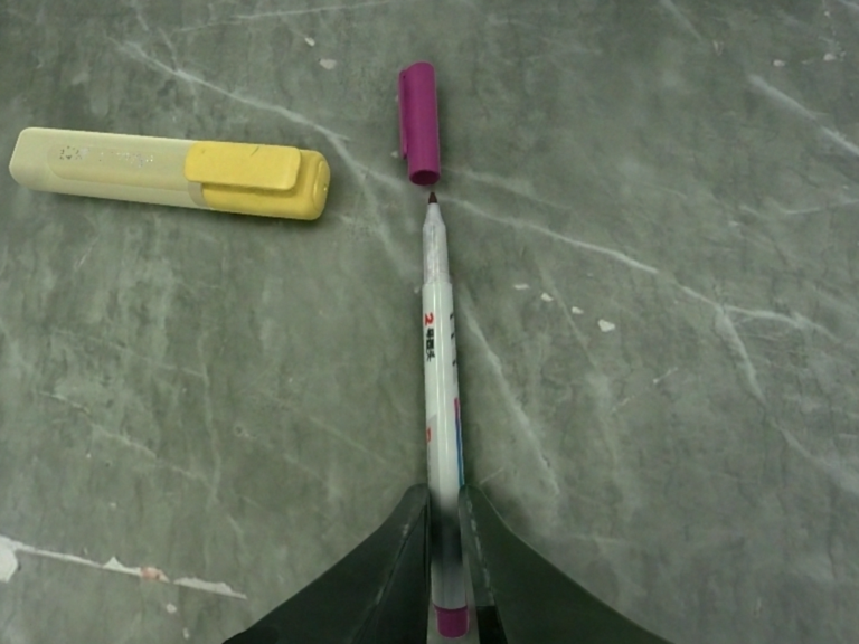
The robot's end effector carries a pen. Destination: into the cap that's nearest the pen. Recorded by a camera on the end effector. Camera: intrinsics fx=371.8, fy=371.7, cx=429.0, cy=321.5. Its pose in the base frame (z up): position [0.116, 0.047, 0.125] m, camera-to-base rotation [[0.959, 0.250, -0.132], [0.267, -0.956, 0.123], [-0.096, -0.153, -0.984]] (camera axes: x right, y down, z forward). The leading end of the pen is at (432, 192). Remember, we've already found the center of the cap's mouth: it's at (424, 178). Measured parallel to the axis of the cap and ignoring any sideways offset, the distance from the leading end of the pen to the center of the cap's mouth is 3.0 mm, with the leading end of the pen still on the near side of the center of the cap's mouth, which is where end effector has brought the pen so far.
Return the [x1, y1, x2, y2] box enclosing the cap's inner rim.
[411, 170, 438, 185]

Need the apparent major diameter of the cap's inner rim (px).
27

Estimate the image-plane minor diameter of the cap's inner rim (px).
14

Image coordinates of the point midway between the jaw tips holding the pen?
(445, 478)

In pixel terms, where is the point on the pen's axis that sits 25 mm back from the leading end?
(435, 257)

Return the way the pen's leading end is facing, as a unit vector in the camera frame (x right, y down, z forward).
[-0.04, -0.98, 0.22]

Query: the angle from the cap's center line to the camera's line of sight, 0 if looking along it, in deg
60

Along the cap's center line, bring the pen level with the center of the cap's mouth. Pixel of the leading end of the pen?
(431, 184)

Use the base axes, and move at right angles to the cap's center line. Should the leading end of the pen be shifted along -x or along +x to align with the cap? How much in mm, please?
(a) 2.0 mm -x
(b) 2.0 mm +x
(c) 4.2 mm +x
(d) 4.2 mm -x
a

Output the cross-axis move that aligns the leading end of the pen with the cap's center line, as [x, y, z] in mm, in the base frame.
[-2.0, -0.7, 4.6]

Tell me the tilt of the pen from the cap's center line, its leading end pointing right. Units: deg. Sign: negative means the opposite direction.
+1

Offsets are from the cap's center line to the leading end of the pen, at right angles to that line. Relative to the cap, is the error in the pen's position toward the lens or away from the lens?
Away from the lens

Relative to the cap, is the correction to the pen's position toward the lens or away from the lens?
Toward the lens

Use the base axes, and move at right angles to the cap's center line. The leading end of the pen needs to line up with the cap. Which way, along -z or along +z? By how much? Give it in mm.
4.6 mm +z

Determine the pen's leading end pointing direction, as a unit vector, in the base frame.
[-0.31, 0.95, -0.06]

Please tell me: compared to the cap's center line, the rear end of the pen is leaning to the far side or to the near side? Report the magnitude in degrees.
4° to the near side

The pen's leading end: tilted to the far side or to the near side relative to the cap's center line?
far side
